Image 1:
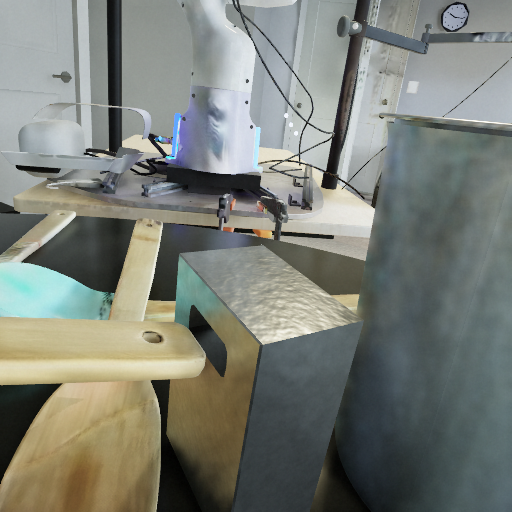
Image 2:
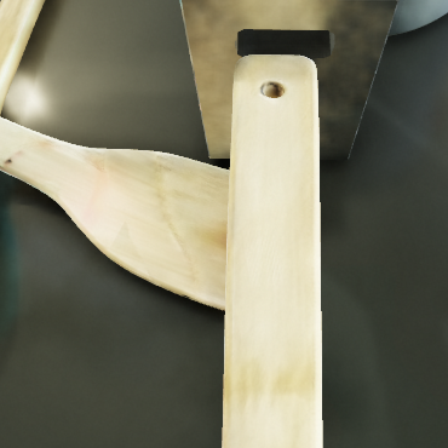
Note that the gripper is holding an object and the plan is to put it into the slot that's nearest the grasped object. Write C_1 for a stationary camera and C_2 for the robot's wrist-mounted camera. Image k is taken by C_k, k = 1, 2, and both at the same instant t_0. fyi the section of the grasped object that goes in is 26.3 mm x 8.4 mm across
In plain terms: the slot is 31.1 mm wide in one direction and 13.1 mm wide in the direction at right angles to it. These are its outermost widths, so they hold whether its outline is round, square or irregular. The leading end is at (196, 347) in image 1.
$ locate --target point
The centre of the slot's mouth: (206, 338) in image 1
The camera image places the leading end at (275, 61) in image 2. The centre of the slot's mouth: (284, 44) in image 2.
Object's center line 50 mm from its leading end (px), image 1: (37, 353)
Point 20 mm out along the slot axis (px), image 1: (149, 351)
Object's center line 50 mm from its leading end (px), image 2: (274, 189)
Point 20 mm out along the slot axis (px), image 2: (285, 100)
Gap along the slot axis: 2 mm
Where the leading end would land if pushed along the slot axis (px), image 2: (275, 55)
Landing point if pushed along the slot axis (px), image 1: (201, 346)

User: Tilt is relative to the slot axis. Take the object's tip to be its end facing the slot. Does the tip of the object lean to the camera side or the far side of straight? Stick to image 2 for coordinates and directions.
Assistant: It leans to the far side, by 11.2°.

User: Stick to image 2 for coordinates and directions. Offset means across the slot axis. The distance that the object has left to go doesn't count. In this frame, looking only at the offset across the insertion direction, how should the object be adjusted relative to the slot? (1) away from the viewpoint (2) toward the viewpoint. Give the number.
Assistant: 2

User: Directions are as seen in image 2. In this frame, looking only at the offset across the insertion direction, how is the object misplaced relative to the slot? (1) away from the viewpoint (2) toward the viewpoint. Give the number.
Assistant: 1

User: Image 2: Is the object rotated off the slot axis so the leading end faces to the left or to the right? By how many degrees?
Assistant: Right, 0.5°

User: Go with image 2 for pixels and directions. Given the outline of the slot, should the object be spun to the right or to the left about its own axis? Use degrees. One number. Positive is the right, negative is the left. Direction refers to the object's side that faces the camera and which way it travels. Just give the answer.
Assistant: 0.9

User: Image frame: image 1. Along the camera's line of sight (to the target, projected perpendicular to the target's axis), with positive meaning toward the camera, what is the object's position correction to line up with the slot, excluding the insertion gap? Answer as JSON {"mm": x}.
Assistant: {"mm": 5}
